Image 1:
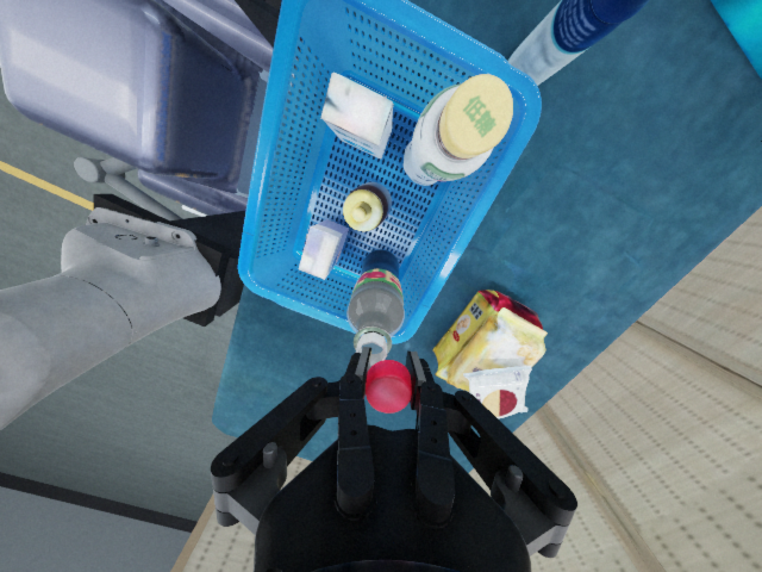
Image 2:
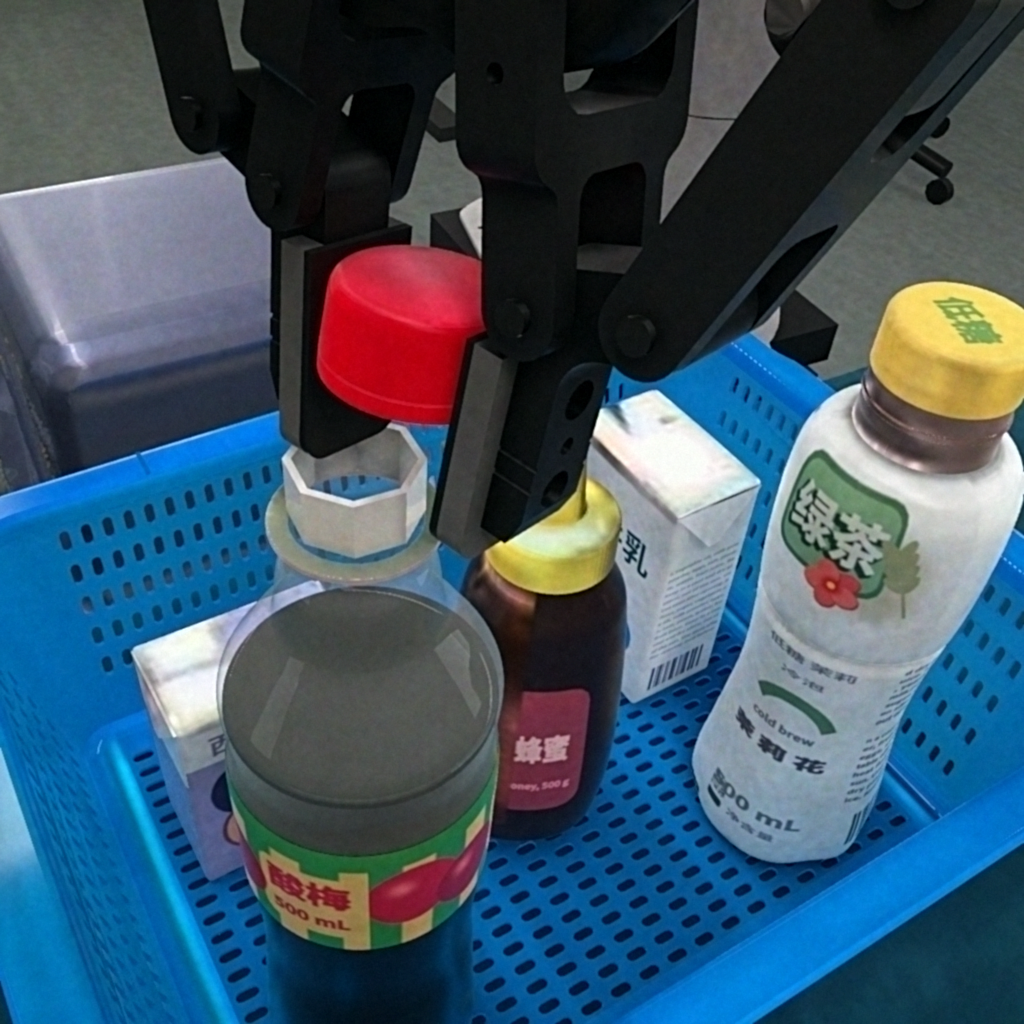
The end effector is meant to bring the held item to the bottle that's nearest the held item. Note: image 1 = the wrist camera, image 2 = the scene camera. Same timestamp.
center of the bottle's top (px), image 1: (371, 354)
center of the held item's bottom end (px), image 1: (388, 379)
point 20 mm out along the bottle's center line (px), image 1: (369, 372)
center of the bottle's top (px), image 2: (355, 458)
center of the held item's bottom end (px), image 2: (415, 374)
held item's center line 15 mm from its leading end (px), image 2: (427, 286)
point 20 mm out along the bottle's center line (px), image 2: (352, 365)
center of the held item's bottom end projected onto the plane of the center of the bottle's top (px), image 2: (414, 492)
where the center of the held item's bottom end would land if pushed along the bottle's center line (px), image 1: (388, 354)

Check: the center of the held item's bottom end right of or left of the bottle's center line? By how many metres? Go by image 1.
right, 0.0137 m

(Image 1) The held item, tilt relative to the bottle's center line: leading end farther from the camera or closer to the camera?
farther

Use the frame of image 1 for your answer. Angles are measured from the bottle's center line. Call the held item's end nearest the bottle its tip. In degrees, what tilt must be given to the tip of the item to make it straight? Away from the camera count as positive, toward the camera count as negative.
-9°

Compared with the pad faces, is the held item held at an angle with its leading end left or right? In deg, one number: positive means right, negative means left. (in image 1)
0

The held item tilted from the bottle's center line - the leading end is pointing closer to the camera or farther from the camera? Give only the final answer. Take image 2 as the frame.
closer

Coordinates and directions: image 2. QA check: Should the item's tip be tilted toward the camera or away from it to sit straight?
The tip should be tilted 7° away from the camera.

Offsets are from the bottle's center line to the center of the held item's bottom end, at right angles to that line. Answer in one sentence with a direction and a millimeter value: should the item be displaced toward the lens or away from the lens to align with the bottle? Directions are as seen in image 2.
It should be displaced 9.1 mm away from the lens.
